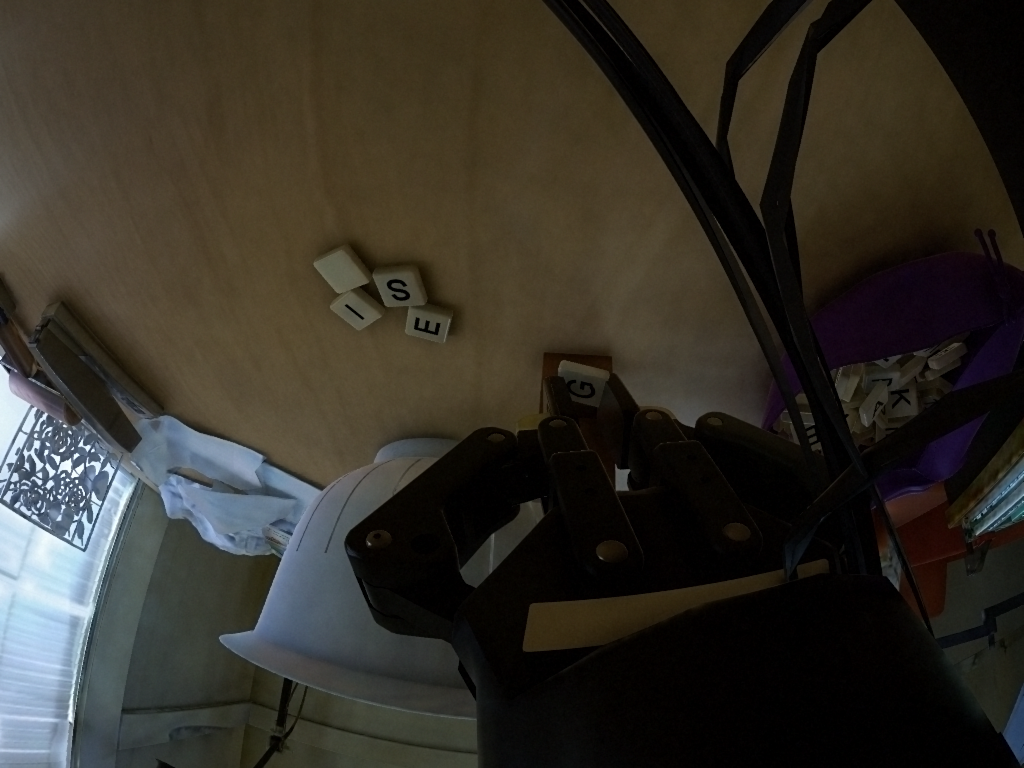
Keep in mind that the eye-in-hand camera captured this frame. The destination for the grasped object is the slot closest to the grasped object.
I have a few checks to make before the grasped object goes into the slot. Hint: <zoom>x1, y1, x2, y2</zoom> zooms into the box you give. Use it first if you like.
<zoom>530, 340, 630, 440</zoom>
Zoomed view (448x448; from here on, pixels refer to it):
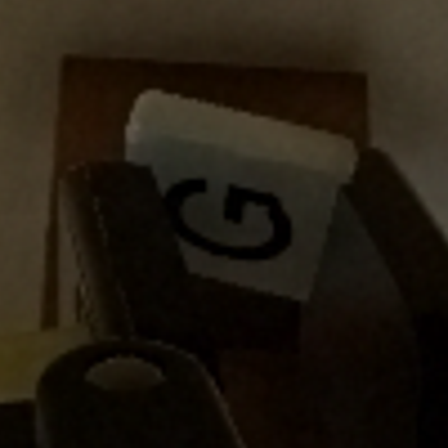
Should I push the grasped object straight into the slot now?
Not yet. Twist the grasped object 14° anticlockwise, as seen from its rear end. Then push it straight in.
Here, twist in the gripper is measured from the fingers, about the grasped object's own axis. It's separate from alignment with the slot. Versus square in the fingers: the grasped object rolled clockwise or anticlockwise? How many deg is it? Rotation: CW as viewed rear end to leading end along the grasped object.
23° clockwise
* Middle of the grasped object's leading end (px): (225, 264)
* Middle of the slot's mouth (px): (212, 320)
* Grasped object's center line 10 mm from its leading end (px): (234, 197)
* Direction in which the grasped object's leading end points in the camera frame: [0.05, 0.61, 0.79]
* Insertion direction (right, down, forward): [0.04, 0.60, 0.80]
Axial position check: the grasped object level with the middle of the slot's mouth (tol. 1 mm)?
No
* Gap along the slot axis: 0.009 m
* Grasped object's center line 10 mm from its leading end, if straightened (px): (235, 199)
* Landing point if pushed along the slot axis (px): (216, 321)
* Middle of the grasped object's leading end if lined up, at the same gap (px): (220, 263)
